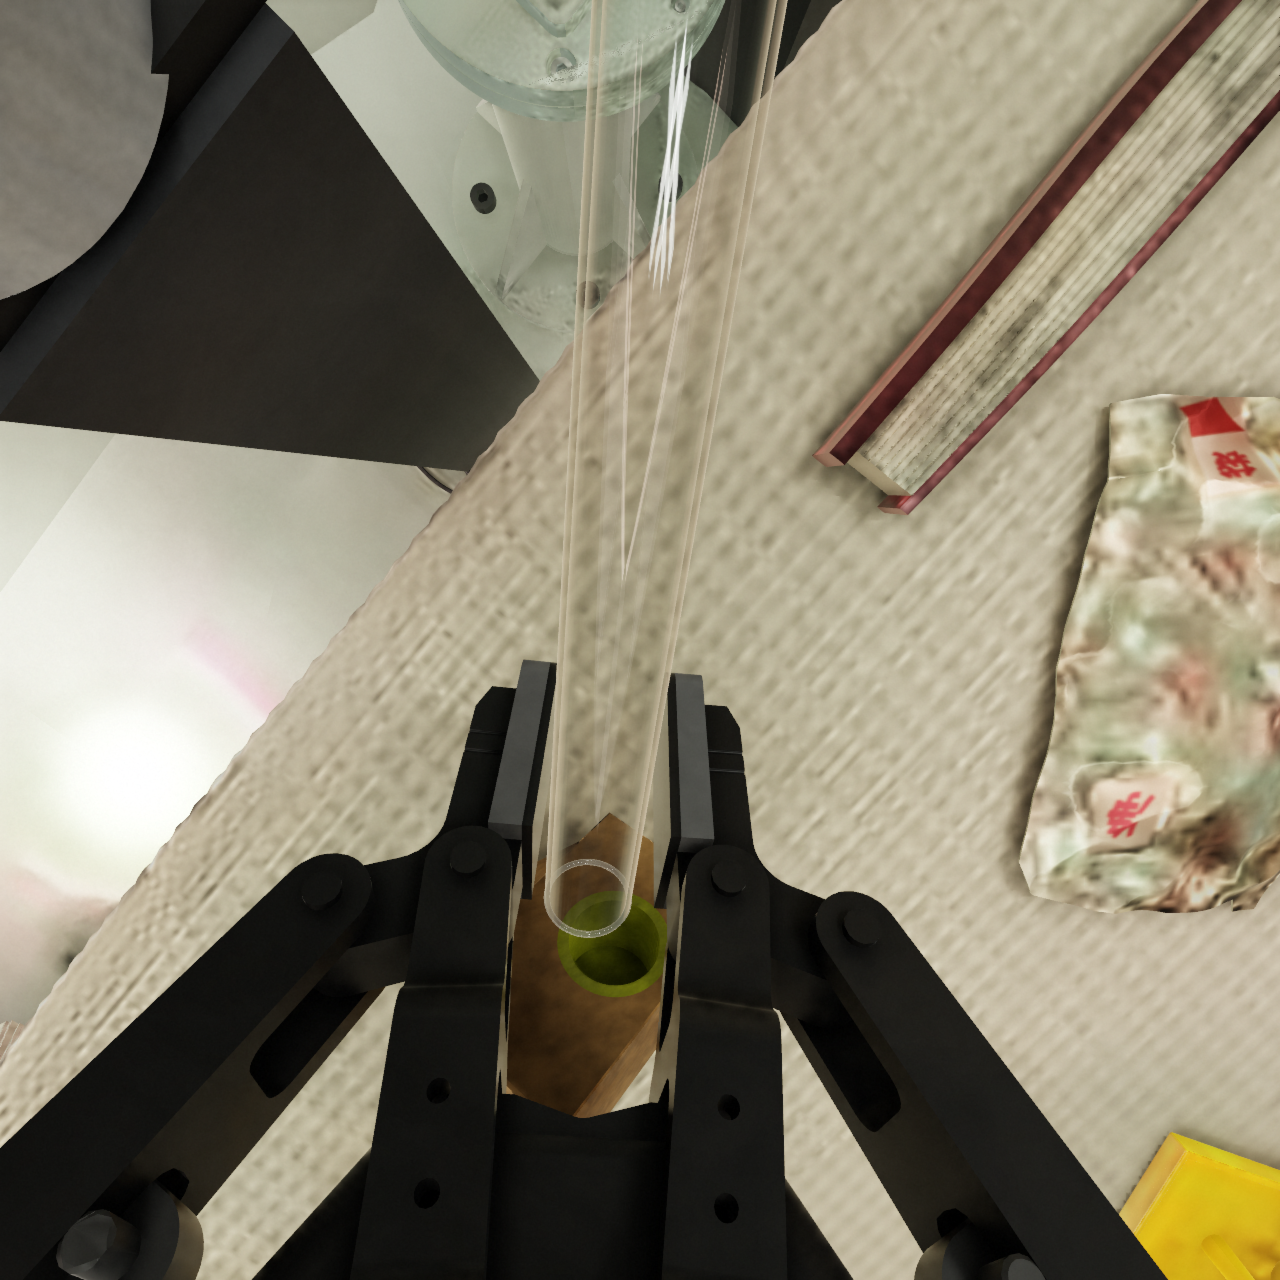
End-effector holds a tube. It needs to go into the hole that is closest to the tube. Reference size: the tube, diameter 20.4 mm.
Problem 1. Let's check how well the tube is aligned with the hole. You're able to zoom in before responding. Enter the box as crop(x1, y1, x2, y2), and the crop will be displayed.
crop(420, 680, 810, 1070)
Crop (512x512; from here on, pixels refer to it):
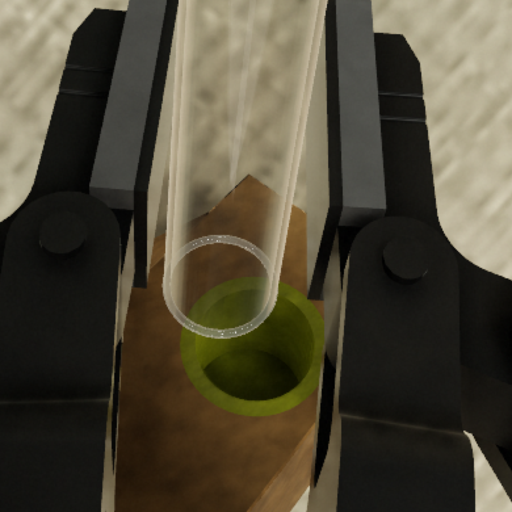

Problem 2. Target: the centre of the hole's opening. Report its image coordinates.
[255, 342]

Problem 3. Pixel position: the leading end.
[220, 286]

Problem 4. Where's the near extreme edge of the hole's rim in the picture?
[250, 400]

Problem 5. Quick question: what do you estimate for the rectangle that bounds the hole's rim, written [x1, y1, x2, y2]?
[195, 289, 314, 401]

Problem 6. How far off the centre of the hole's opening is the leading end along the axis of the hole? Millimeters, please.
8.2 mm

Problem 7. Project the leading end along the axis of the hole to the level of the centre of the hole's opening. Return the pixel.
[218, 312]

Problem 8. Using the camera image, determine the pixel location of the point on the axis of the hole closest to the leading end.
[258, 317]

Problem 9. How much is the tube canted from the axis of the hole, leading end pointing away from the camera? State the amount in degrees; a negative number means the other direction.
-0.5

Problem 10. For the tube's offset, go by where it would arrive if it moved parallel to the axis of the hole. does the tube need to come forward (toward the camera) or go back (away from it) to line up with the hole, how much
forward, 5.2 mm

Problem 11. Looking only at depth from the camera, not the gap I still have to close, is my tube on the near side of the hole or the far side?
It's on the far side.

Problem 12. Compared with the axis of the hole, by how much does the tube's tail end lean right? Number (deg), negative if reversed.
1.1

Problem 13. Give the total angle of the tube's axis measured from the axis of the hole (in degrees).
1.2°
